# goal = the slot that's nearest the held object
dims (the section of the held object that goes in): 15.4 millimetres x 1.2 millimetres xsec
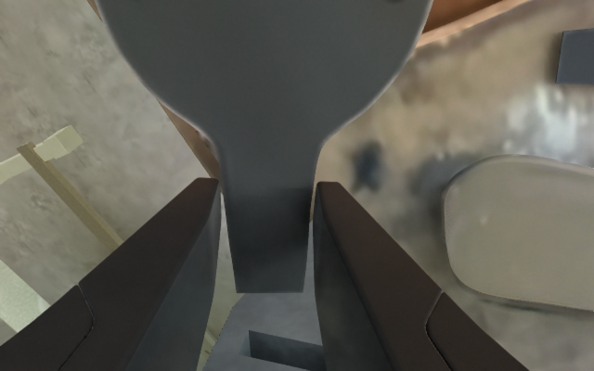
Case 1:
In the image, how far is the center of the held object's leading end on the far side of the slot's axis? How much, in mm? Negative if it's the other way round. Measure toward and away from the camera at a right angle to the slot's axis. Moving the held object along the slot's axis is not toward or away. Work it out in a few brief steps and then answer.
Leading end at (269, 291), slot at (286, 351)
Gap along the axis ≈ 18.2 mm
Pushed straight in, it lands at (272, 345)
Its miss has a component of 6.4 px away from the camera
Scale that way ≈ 3.59 px/mm
Offset = 6.4 / 3.59 = 1.8 mm
Answer: 1.8
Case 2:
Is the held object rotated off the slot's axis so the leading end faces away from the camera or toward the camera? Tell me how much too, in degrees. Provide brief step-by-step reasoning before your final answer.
Leading end at (269, 291)
50 mm back along its center line: (264, 66)
If it were straight, that would be at (259, 65)
The difference has a component of 1.7 px toward the camera
At about 2.29 px/mm, that's 1.7 / 2.29 = 0.7 mm
Its rear end leans asin(0.7 / 50) = 1° that way, so its leading end points away from the camera
Answer: away, 1°
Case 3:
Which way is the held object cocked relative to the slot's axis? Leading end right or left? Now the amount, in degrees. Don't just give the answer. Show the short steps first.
Leading end at (269, 291)
50 mm back along its center line: (264, 66)
If it were straight, that would be at (259, 65)
The difference has a component of 5.0 px right
At about 6.46 px/mm, that's 5.0 / 6.46 = 0.8 mm
Its rear end leans asin(0.8 / 50) = 1° that way, so its leading end points left
Answer: left, 1°
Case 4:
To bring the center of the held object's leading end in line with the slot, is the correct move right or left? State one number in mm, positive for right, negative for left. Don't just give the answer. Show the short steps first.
Leading end at (269, 291), slot at (286, 351)
Gap along the axis ≈ 18.2 mm
Pushed straight in, it lands at (272, 345)
Its miss has a component of 14.3 px left
Scale that way ≈ 4.28 px/mm
Offset = 14.3 / 4.28 = 3.3 mm
Answer: 3.3
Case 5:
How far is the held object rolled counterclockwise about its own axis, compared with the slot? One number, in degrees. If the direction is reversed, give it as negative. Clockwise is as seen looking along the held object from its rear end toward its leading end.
16
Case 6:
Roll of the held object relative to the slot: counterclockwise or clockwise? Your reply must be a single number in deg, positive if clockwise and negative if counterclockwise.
-16
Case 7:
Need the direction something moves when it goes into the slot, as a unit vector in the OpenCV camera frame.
[0.00, 0.83, 0.56]
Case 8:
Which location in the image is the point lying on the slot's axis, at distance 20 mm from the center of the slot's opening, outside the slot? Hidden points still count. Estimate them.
(285, 290)
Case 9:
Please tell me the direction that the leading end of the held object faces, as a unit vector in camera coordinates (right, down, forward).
[-0.02, 0.82, 0.57]
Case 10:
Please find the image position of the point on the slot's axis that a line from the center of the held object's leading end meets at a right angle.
(285, 296)
